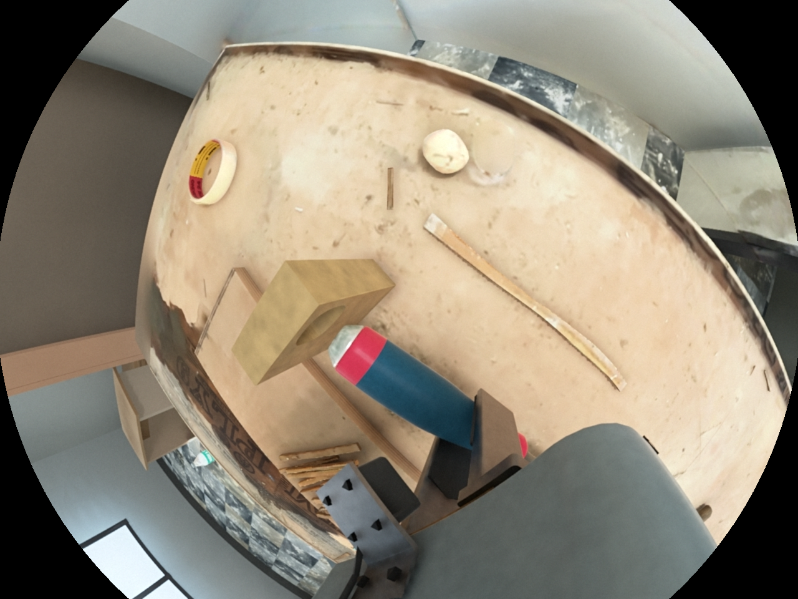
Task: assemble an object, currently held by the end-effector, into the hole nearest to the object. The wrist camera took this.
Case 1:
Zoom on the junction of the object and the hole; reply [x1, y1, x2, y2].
[180, 210, 450, 480]
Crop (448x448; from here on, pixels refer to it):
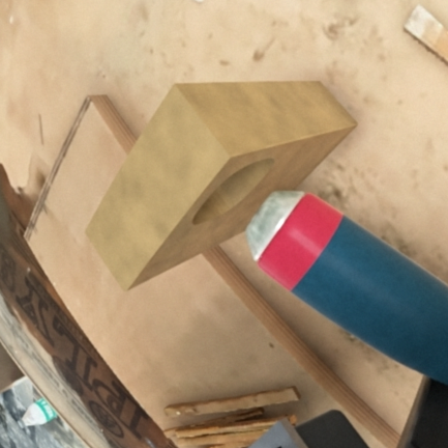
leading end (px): (258, 210)
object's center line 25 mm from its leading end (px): (316, 252)
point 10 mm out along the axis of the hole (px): (251, 213)
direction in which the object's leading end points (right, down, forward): [-0.81, -0.59, -0.03]
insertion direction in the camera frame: [-0.66, -0.74, 0.14]
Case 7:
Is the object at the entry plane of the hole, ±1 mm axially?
no
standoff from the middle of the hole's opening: 11 mm
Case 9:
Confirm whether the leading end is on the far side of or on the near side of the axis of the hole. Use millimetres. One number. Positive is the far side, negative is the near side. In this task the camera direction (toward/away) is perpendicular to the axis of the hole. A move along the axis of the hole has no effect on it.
0
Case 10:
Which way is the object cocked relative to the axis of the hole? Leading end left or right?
left
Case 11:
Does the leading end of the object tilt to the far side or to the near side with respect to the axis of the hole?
near side
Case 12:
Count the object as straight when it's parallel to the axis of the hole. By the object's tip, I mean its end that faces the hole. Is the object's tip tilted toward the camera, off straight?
Yes.
